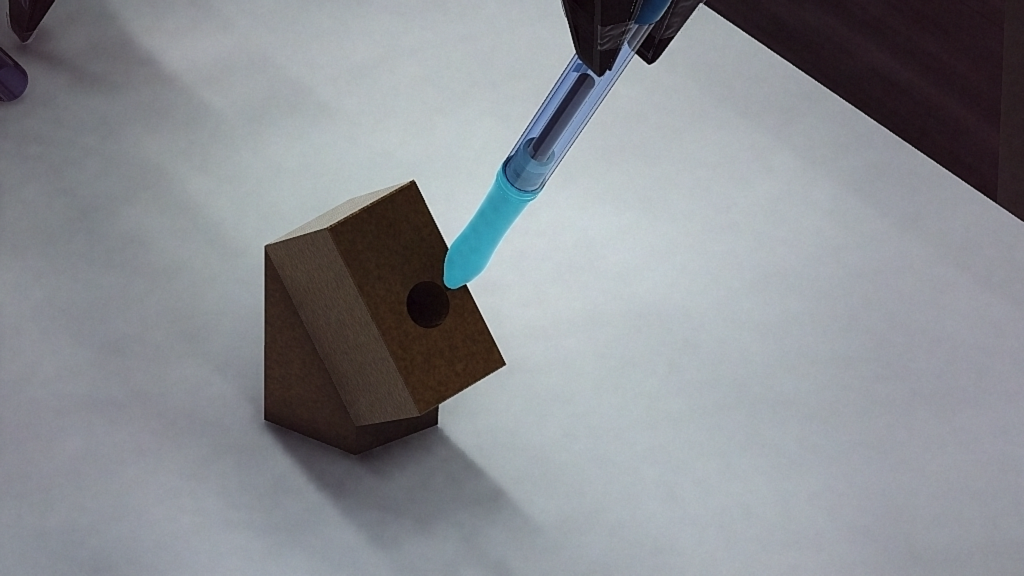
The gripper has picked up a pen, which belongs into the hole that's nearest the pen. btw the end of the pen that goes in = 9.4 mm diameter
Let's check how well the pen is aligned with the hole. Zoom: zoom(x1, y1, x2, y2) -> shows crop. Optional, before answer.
zoom(390, 200, 550, 360)
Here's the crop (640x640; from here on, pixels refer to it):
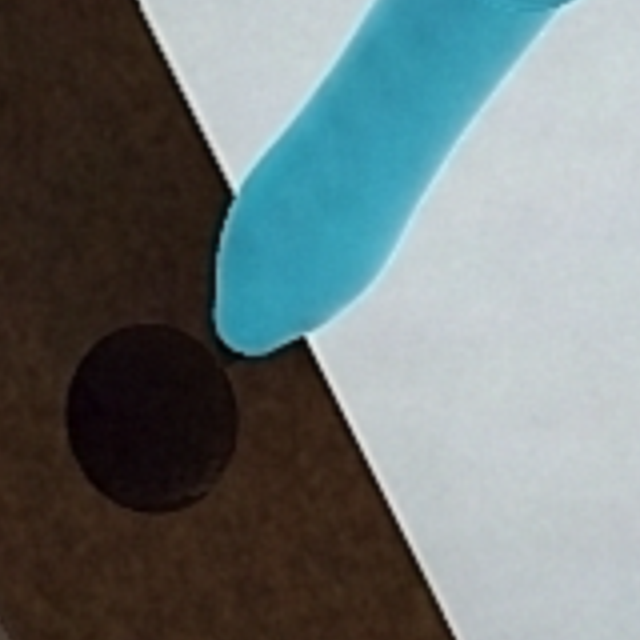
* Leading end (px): [220, 365]
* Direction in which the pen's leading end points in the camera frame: [-0.33, 0.47, 0.82]
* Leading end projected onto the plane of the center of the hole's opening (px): [138, 384]
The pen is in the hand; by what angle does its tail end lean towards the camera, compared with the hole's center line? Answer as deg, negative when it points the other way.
0
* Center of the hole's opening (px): [152, 418]
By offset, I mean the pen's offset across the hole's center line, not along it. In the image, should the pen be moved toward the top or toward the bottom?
Bottom
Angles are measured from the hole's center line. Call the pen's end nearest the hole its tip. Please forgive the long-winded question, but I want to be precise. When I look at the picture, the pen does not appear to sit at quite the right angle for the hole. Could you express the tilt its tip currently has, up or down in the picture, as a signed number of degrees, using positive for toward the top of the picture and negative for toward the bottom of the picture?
-23°
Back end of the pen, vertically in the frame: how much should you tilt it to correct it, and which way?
23°, down
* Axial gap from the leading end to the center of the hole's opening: 10.8 mm
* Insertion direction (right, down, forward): [-0.46, 0.10, 0.88]
